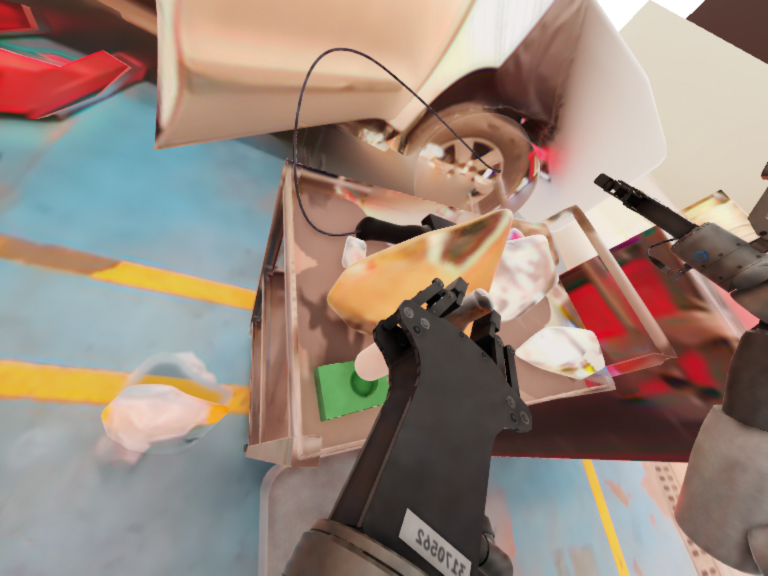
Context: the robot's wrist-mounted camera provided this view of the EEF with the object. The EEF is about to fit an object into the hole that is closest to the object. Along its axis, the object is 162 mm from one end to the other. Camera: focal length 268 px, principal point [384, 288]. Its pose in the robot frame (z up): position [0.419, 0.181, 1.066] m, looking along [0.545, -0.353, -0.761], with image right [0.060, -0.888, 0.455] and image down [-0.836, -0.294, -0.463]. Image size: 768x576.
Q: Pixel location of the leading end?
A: [368, 365]

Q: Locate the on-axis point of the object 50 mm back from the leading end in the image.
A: [393, 351]

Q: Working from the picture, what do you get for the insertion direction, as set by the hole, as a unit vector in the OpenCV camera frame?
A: [-0.46, 0.46, 0.76]

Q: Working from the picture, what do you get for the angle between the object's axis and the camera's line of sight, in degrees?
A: 32°

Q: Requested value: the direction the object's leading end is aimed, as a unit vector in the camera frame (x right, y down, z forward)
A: [-0.52, 0.47, 0.71]

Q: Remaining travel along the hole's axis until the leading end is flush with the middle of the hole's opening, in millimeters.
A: Unclear from this far: about 15 to 51 mm. A closer look would help.

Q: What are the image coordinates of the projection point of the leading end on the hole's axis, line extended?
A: [381, 372]

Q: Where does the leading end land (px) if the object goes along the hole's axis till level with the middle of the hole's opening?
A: [352, 374]

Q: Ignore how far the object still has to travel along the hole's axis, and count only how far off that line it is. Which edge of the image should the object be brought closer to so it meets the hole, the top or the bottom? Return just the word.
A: bottom

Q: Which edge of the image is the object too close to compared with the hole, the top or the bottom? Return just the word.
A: top

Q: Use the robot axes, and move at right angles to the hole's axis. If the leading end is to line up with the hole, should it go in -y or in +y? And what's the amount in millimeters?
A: -y, 16 mm

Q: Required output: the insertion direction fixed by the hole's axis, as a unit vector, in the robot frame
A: [0.00, 0.00, -1.00]

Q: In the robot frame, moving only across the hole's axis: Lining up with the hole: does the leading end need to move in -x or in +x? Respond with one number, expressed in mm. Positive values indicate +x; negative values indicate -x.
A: -5

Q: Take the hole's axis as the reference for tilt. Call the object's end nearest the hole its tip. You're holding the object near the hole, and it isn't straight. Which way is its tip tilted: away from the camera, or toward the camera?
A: toward

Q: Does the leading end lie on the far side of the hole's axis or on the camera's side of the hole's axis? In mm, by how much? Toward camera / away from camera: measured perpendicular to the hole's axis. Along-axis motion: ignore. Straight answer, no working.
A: Camera's side, 10 mm

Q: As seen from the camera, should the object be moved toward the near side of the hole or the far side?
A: far

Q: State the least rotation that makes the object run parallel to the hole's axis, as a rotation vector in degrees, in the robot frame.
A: [-4, -2, 0]
